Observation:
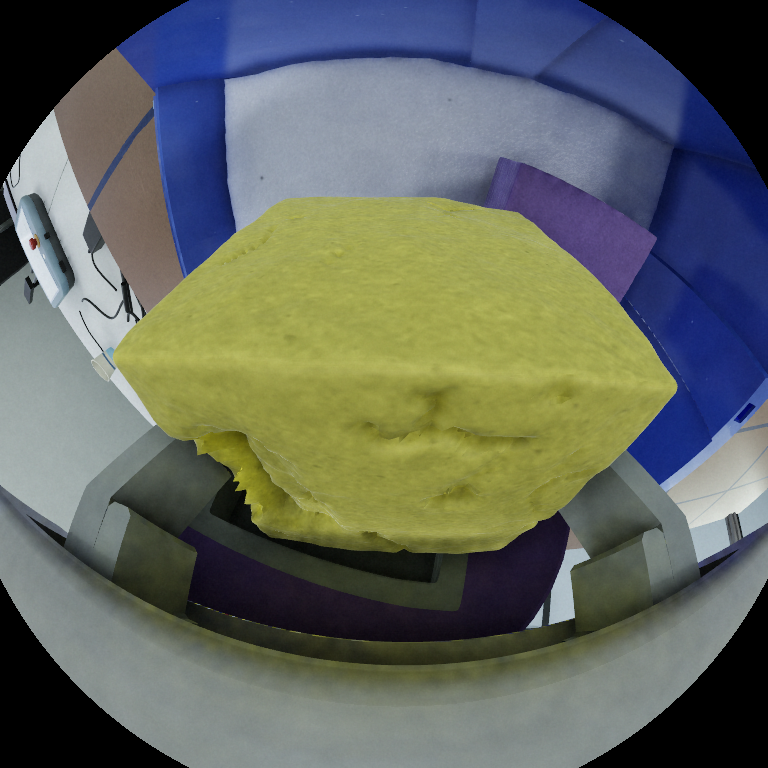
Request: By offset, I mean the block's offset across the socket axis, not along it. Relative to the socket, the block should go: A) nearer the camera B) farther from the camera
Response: B

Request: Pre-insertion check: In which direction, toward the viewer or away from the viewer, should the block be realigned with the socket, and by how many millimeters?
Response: Away from the viewer, 2.1 mm

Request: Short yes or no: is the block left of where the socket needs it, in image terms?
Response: No

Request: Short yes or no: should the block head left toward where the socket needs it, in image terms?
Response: Yes

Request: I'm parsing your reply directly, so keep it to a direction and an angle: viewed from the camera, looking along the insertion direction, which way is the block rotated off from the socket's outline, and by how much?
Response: counterclockwise 10°
